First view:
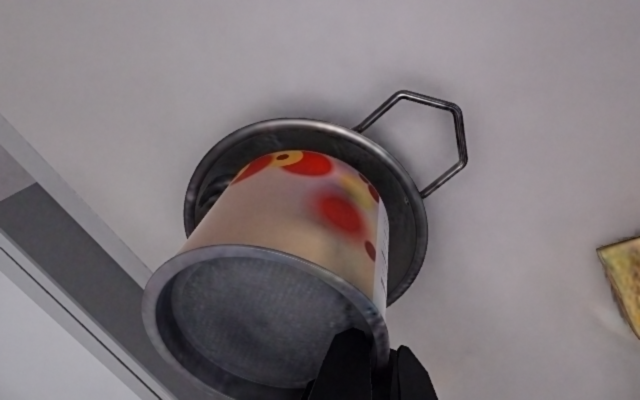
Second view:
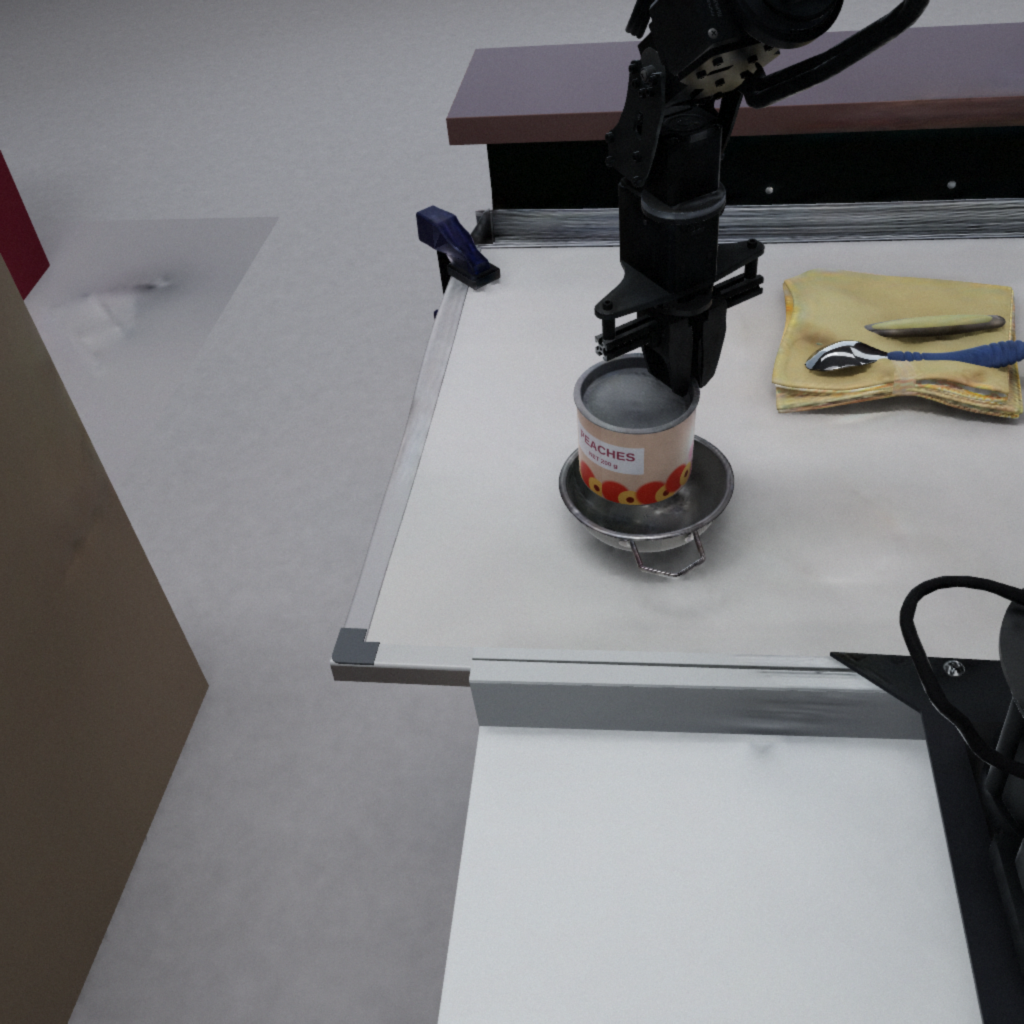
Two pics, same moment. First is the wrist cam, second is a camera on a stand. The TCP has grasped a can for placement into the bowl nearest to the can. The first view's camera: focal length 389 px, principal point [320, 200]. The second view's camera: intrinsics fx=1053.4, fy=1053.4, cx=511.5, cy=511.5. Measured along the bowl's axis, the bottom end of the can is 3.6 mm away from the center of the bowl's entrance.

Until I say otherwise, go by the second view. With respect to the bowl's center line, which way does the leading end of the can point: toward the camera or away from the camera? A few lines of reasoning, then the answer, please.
Leading end at [635, 466]
50 mm back along its center line: [636, 399]
If it were straight, that would be at [634, 395]
The difference has a component of 3.7 px toward the camera
At about 1.11 px/mm, that's 3.7 / 1.11 = 3.3 mm
Its rear end leans asin(3.3 / 50) = 4° that way, so its leading end points away from the camera
So: away
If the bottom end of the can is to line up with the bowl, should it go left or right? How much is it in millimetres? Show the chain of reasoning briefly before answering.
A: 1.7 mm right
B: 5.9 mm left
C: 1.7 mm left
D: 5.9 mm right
Leading end at [635, 466], bowl at [645, 478]
Gap along the axis ≈ 3.6 mm
Pushed straight in, it lands at [635, 471]
Its miss has a component of 10.5 px left
Scale that way ≈ 1.77 px/mm
Offset = 10.5 / 1.77 = 5.9 mm
So: D
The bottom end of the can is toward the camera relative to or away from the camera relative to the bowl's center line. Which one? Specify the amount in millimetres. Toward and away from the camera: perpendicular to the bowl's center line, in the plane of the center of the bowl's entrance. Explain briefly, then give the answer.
The second view: leading end at [635, 466], bowl at [645, 478]
The first view: leading end at [304, 225], bowl at [301, 238]
Let g be the gap along the axis, d the offset away from the second view's camera, and s the offset to the right in the second view
s ≈ -5.9 mm
In the second view it looks 7.2 mm out along the axis: 0.76 g + 0.65 d = 7.2
In the first view it looks -5.3 mm out along the axis: 0.58 g - 0.63 d + 0.52 s = -5.3
Solving: g = 3.6 mm, d = 6.9 mm
So: away, 6.9 mm
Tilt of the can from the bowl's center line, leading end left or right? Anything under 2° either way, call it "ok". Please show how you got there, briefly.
Leading end at [635, 466]
50 mm back along its center line: [636, 399]
If it were straight, that would be at [634, 395]
The difference has a component of 2.5 px right
At about 1.87 px/mm, that's 2.5 / 1.87 = 1.3 mm
Its rear end leans asin(1.3 / 50) = 1° that way, so its leading end points left
So: ok
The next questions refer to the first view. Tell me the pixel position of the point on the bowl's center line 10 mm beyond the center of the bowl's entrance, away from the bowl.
[296, 253]
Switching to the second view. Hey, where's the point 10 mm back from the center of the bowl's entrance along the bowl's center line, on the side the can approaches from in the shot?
[645, 465]
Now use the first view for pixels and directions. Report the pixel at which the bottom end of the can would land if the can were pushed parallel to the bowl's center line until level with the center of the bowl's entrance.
[306, 220]
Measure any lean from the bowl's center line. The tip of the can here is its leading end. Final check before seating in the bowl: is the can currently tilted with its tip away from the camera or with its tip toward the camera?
It is tilted with its tip 4° toward the camera.
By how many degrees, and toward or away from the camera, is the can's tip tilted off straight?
4 degrees, toward the camera.
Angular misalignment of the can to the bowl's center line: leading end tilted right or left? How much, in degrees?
right, 1°
